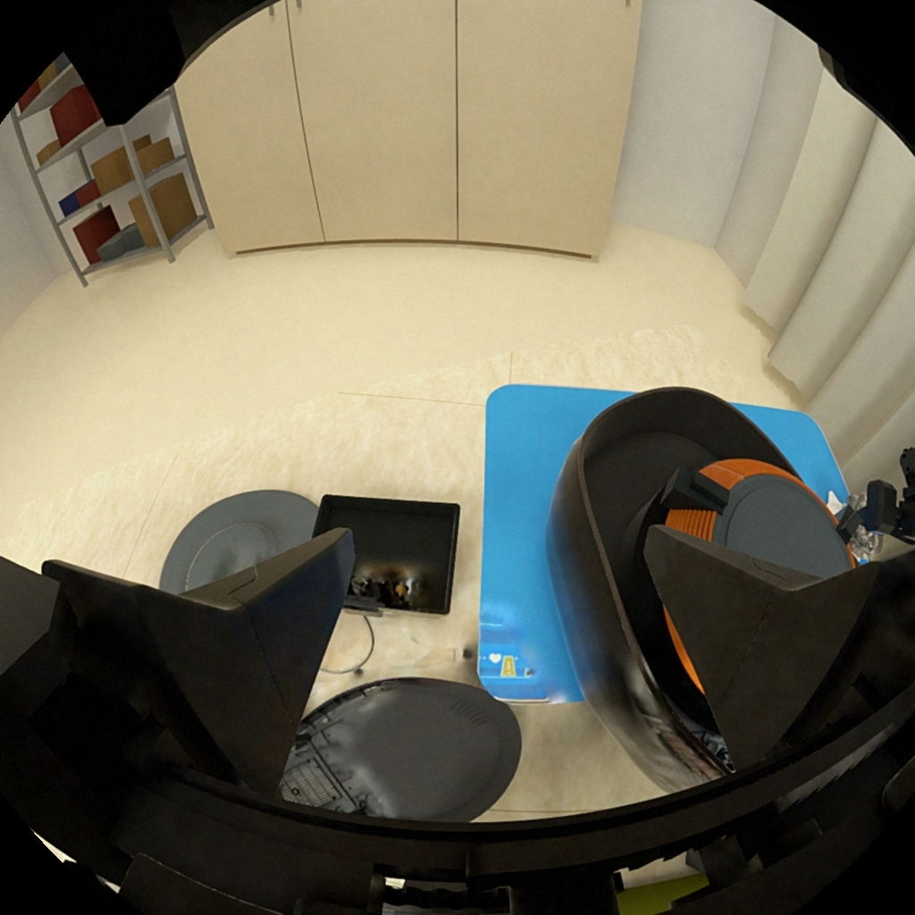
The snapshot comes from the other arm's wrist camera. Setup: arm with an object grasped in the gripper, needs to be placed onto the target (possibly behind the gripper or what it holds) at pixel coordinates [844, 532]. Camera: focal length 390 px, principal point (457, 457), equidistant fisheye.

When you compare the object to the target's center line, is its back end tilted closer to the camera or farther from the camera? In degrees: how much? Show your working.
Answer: If it were straight, the object would be seen about 60° from end-on
It's seen about 58° from end-on
Its back end leans 60 - 58 = 2° closer to the camera, so its leading end points farther from the camera
So: 2° closer
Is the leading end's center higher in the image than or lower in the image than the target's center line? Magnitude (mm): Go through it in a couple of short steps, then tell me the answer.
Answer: Leading end at (859, 526), target at (844, 532)
Gap along the axis ≈ 27.8 mm
Pushed straight on, it lands at (847, 534)
Its miss has a component of 3.9 px down in the image
Scale that way ≈ 0.62 px/mm
Offset = 3.9 / 0.62 = 6.3 mm
So: 6.3 mm lower
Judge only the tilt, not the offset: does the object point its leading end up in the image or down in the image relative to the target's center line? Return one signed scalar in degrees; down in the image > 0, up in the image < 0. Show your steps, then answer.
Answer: Leading end at (859, 526)
10 mm back along its center line: (864, 524)
If it were straight, that would be at (864, 523)
The difference has a component of 0.8 px down in the image
At about 0.65 px/mm, that's 0.8 / 0.65 = 1.2 mm
Its back end leans asin(1.2 / 10) = 7° that way, so its leading end points up in the image
So: -7
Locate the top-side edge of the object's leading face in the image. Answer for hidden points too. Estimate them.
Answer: (848, 496)
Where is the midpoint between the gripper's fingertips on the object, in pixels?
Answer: (863, 520)
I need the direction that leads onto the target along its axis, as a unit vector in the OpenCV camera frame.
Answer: [0.00, 0.56, 0.83]
